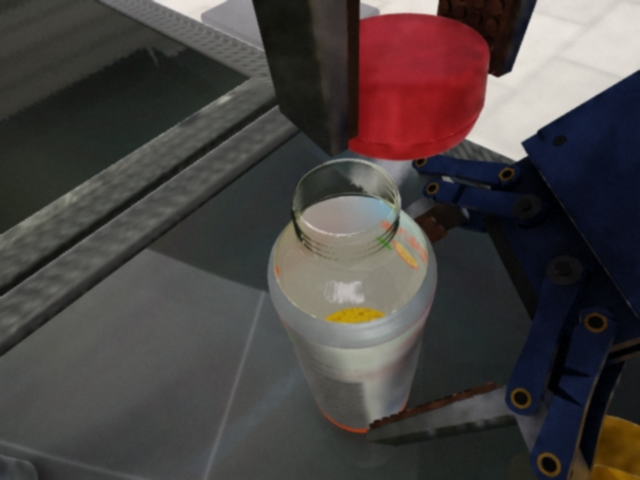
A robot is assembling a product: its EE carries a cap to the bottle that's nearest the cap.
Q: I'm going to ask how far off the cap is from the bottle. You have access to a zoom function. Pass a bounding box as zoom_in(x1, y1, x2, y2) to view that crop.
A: zoom_in(200, 0, 520, 320)
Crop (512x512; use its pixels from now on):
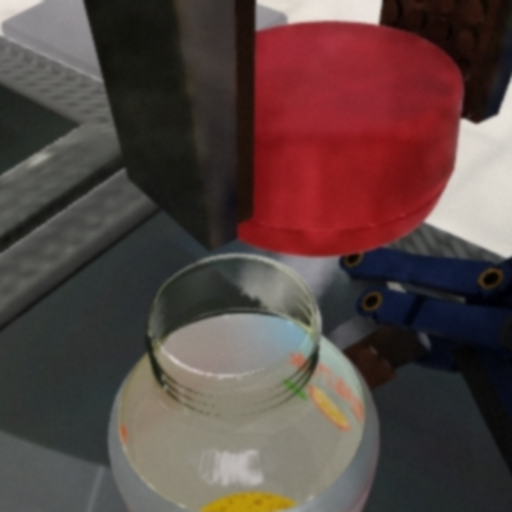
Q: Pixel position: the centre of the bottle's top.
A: (230, 312)
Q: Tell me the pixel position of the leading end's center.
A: (314, 186)
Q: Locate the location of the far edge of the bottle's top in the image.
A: (232, 253)
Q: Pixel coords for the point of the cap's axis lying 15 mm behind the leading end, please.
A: (321, 92)
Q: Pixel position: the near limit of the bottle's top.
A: (228, 381)
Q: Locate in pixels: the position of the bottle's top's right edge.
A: (317, 309)
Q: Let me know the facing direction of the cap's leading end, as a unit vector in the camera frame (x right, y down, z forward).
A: [0.07, 0.64, 0.76]
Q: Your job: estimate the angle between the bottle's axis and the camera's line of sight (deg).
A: 43°
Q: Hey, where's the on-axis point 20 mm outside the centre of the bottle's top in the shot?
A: (222, 221)
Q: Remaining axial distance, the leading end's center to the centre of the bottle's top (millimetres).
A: 18.5 mm
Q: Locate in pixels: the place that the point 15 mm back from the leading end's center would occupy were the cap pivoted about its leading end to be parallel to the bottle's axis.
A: (318, 96)
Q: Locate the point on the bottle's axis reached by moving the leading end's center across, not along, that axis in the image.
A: (223, 229)
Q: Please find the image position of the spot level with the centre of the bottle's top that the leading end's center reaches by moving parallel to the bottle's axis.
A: (309, 272)
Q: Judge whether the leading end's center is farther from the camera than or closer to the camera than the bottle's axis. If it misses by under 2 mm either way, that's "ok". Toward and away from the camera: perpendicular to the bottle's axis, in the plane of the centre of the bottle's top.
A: farther
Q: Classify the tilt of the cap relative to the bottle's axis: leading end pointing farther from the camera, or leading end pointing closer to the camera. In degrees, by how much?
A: closer, 4°
